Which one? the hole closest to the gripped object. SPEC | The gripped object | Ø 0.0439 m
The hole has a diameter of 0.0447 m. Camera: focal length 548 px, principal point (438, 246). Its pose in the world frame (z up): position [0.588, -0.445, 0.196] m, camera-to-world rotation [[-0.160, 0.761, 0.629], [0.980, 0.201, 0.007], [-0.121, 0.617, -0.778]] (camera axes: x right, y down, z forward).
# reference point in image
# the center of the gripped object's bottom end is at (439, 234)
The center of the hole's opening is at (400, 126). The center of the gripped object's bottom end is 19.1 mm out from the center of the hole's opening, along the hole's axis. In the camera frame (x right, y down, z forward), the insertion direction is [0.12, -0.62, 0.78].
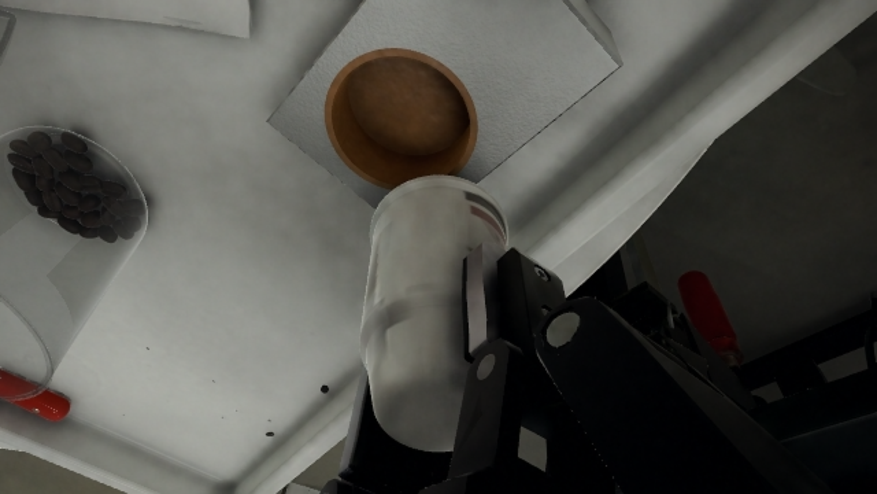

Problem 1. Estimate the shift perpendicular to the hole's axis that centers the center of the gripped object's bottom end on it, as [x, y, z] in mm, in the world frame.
[-24.7, -19.1, 0.0]
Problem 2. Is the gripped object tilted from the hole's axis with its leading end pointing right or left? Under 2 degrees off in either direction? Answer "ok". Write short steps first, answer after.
Leading end at (439, 234)
50 mm back along its center line: (438, 348)
If it were straight, that would be at (415, 354)
The difference has a component of 20.3 px right
At about 4.02 px/mm, that's 20.3 / 4.02 = 5.0 mm
Its tail end leans asin(5.0 / 50) = 6° that way, so its leading end points left
Answer: Left
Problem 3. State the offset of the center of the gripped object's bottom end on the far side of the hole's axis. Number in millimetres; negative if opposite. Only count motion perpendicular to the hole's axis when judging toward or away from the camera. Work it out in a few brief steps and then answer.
Leading end at (439, 234), hole at (400, 126)
Gap along the axis ≈ 19.1 mm
Pushed straight in, it lands at (445, 201)
Its miss has a component of 59.1 px away from the camera
Scale that way ≈ 2.6 px/mm
Offset = 59.1 / 2.6 = 22.7 mm
Answer: 22.7
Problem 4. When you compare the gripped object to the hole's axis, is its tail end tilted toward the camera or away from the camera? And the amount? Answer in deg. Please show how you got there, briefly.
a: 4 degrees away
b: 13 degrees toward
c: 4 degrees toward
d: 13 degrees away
Leading end at (439, 234)
50 mm back along its center line: (438, 348)
If it were straight, that would be at (415, 354)
The difference has a component of 10.5 px toward the camera
At about 2.68 px/mm, that's 10.5 / 2.68 = 3.9 mm
Its tail end leans asin(3.9 / 50) = 4° that way, so its leading end points away from the camera
Answer: c
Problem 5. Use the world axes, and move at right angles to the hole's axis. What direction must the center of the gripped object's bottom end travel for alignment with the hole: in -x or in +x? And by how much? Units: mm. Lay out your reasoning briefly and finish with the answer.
Move right ≈ -21.3 mm, along [0.09, 1.00, 0.00]
Move away from the camera ≈ -22.8 mm, along [1.00, -0.09, 0.00]
x: -21.3 × 0.09 + -22.8 × 1.0 = -24.7 mm
Answer: -x, 24.7 mm
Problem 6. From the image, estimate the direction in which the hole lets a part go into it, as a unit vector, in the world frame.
[0.00, 0.00, -1.00]
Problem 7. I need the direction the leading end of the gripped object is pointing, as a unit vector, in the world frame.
[0.07, -0.11, -0.99]
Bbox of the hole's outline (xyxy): [332, 56, 470, 186]
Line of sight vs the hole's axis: 28 degrees
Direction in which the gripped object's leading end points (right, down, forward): [0.00, -0.58, 0.81]
